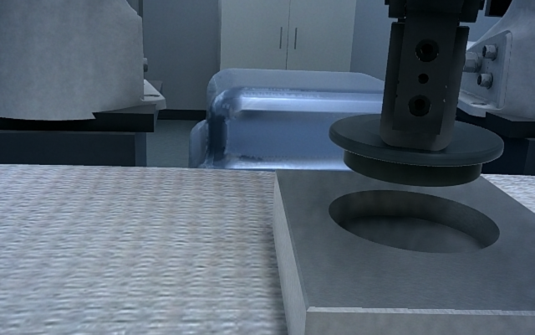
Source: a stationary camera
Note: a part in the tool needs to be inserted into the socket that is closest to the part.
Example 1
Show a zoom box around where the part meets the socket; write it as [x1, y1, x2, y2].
[205, 5, 535, 335]
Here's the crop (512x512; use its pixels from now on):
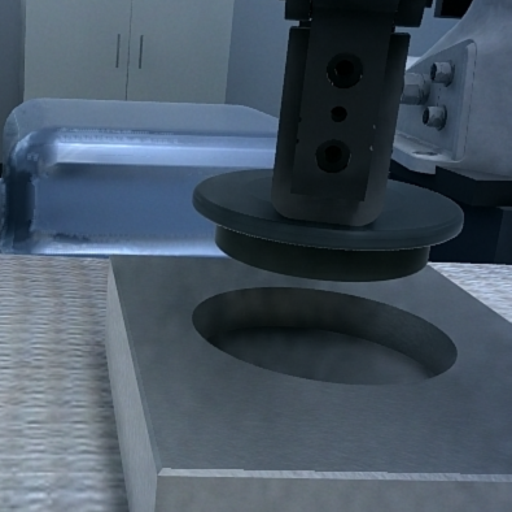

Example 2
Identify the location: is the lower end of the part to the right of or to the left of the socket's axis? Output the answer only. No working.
left

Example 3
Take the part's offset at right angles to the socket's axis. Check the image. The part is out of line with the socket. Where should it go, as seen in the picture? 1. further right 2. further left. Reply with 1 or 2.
1

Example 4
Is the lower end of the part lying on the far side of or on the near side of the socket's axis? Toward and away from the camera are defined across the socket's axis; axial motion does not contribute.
near side

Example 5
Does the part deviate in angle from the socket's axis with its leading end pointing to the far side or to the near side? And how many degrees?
far side, 1.5°
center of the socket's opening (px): (320, 328)
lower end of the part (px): (318, 247)
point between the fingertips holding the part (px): (328, 167)
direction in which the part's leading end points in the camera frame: [-0.03, 0.95, 0.30]
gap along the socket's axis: 21.1 mm
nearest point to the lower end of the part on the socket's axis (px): (331, 246)
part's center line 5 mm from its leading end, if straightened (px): (320, 227)
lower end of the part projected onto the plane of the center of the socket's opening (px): (307, 330)
